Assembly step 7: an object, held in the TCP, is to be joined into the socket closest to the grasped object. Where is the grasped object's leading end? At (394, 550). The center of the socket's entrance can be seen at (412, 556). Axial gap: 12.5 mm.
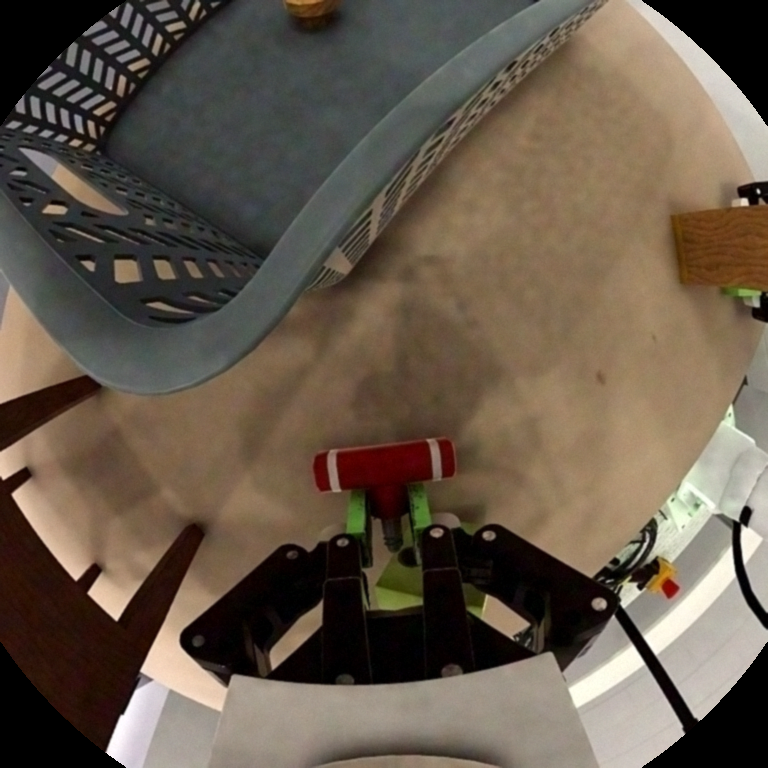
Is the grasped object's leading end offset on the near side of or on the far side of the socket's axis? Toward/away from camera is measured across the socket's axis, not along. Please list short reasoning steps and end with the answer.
Leading end at (394, 550), socket at (412, 556)
Gap along the axis ≈ 12.5 mm
Pushed straight in, it lands at (396, 566)
Its miss has a component of 7.6 px to the near side
Scale that way ≈ 1.3 px/mm
Offset = 7.6 / 1.3 = 5.8 mm
So: Near side
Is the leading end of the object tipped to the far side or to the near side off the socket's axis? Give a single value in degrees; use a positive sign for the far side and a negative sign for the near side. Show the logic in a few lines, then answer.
If it were straight, the object would be seen about 44° from end-on
It's seen about 58° from end-on
Its rear end leans 58 - 44 = 14° to the far side, so its leading end points to the near side
So: -14
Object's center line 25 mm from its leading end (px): (389, 507)
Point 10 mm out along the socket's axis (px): (411, 544)
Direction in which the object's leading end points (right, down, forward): [0.11, 0.99, 0.04]
